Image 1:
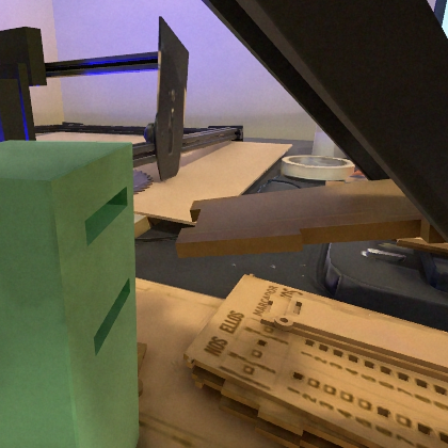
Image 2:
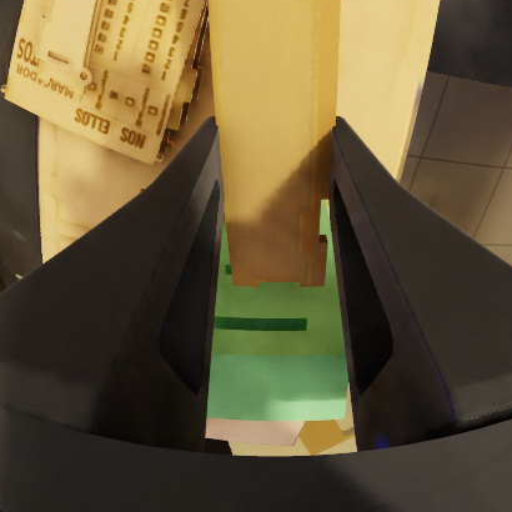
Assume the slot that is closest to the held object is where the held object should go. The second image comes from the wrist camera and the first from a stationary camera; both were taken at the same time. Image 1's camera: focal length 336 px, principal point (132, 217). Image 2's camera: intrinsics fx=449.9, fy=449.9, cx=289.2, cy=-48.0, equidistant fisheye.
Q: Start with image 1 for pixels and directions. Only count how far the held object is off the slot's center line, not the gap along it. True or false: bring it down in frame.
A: False
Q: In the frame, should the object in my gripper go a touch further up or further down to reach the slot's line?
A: up
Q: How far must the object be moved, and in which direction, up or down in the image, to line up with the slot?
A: 1.6 mm up
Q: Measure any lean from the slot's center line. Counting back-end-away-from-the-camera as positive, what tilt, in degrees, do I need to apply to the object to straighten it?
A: 4.6 degrees
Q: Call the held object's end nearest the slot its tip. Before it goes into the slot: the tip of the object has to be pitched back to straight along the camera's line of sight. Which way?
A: Toward the lens
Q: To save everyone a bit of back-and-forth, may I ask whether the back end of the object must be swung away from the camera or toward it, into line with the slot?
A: Away
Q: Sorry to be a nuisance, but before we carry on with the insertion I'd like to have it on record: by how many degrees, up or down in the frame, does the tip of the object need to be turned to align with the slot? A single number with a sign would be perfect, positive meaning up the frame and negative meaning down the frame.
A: +9.7°
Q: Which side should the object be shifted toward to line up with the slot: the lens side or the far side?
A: the far side
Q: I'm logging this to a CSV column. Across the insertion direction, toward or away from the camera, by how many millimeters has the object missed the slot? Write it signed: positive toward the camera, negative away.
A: 5.7
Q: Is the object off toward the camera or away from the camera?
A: toward the camera
